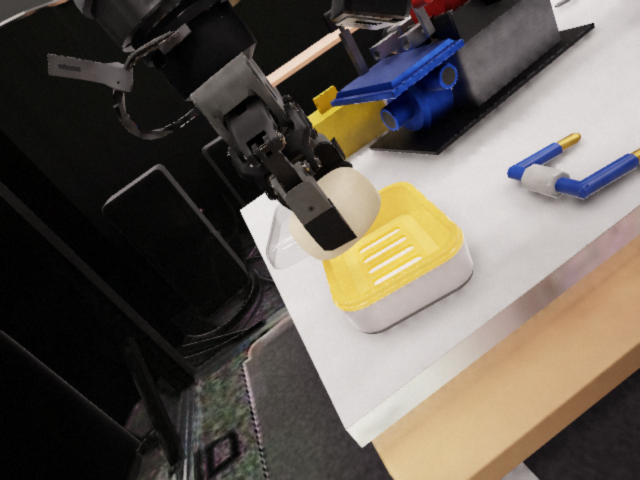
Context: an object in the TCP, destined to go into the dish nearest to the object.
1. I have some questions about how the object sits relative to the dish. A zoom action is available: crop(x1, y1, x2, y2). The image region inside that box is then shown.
crop(210, 80, 500, 370)
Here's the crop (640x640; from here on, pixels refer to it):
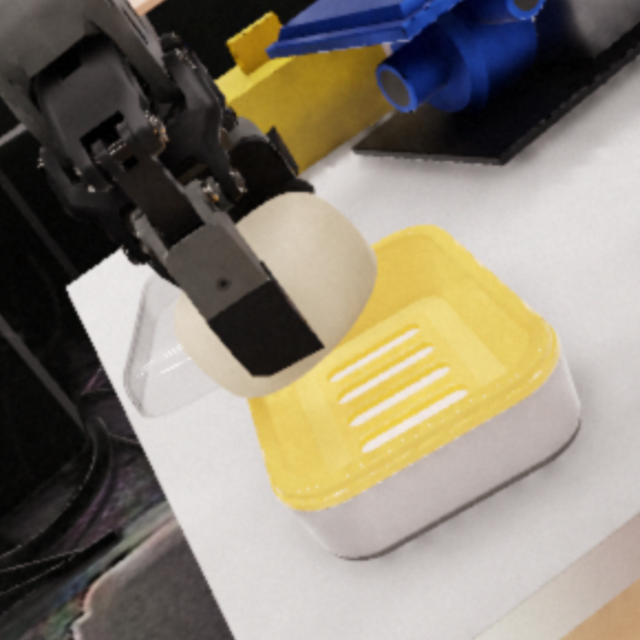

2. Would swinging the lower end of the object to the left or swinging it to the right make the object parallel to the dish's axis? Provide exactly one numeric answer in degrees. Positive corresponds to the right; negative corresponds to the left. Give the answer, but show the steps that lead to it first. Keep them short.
Lower end at (304, 323)
10 mm back along its center line: (283, 304)
If it were straight, that would be at (289, 300)
The difference has a component of 6.8 px to the left
At about 3.08 px/mm, that's 6.8 / 3.08 = 2.2 mm
Its upper end leans asin(2.2 / 10) = 13° that way, so its lower end points to the right
Answer: -13

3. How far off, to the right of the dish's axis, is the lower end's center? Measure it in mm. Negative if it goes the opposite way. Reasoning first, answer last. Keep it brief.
Lower end at (304, 323), dish at (364, 336)
Gap along the axis ≈ 16.3 mm
Pushed straight in, it lands at (327, 360)
Its miss has a component of 44.0 px to the left
Scale that way ≈ 2.98 px/mm
Offset = 44.0 / 2.98 = 14.8 mm
Answer: -14.8
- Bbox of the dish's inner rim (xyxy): [239, 221, 548, 495]
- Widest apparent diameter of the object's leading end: 195 px
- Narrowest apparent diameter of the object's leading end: 76 px
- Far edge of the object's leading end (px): (287, 292)
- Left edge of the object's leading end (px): (235, 388)
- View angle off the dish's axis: 62°
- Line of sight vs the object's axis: 67°
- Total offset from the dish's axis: 14.8 mm
